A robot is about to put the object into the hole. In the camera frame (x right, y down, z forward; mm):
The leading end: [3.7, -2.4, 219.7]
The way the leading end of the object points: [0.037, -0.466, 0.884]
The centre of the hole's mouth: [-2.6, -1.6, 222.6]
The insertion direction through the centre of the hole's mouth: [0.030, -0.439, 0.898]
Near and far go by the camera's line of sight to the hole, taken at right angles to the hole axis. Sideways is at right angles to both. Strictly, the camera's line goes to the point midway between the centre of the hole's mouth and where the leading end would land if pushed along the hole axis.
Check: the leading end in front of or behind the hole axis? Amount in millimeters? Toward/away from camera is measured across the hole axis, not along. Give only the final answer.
In front, 2.4 mm

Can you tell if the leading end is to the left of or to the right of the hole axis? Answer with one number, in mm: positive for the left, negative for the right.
-6.3

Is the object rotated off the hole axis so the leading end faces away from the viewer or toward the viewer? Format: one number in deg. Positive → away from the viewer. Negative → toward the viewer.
-2
